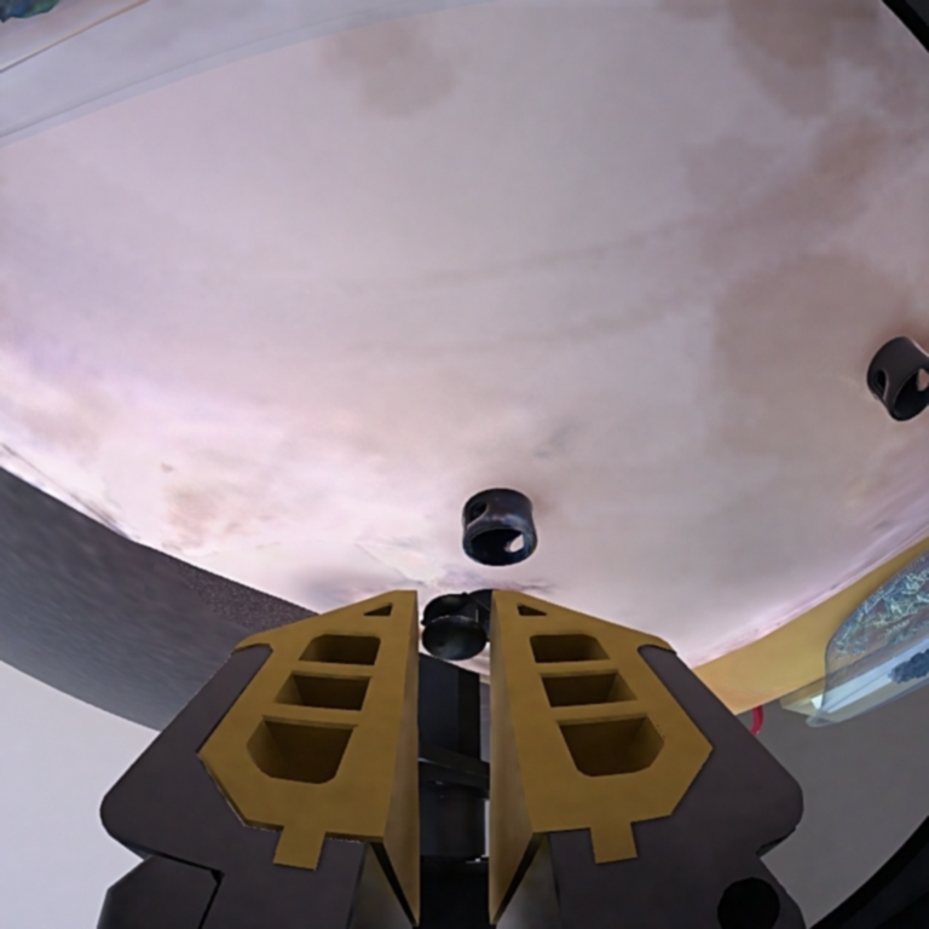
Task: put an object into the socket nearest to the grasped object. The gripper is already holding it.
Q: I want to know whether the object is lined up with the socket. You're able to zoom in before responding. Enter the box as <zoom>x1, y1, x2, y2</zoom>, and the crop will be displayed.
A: <zoom>330, 470, 570, 710</zoom>
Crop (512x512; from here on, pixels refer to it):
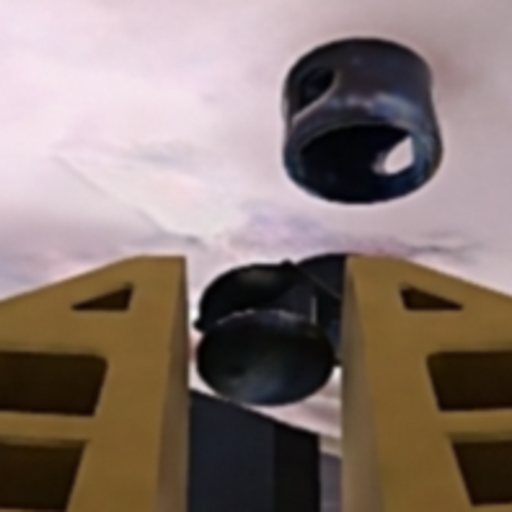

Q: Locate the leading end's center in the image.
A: (265, 308)

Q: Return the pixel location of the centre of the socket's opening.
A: (363, 164)

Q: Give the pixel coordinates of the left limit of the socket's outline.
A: (296, 165)

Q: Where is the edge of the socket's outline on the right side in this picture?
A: (429, 162)

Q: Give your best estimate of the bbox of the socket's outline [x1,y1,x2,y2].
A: [296, 124, 429, 199]

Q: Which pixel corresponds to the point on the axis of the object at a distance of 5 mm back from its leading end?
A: (265, 346)

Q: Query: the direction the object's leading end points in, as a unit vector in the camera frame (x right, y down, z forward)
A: [-0.01, -0.49, 0.87]

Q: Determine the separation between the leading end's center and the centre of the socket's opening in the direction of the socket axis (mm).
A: 13

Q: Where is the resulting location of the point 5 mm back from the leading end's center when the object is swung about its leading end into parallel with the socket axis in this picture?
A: (264, 354)

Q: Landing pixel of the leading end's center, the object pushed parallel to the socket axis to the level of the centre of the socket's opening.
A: (267, 199)

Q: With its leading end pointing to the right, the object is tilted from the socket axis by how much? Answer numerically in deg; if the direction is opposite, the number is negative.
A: -1

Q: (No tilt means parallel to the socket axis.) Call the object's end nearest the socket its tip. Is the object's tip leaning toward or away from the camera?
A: It's leaning away from the camera.

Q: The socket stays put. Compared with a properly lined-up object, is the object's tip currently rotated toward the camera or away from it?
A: The tip is rotated 16° away from the camera.

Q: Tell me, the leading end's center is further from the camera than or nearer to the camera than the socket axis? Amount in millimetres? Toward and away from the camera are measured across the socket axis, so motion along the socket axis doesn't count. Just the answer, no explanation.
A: 6 mm further

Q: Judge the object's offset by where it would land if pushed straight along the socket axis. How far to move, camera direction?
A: 6 mm toward the camera.
